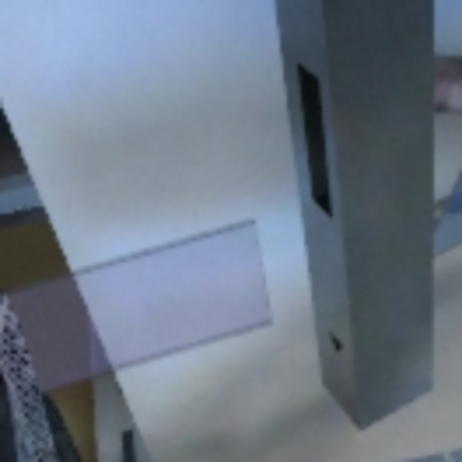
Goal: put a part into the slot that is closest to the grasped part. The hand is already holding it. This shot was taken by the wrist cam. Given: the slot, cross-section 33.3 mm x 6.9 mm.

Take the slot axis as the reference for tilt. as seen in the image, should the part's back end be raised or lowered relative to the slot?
it should be lowered.

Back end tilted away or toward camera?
away

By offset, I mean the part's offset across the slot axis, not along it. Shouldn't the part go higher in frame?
Yes

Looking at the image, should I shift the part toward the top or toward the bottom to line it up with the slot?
Shift it toward the top of the image.
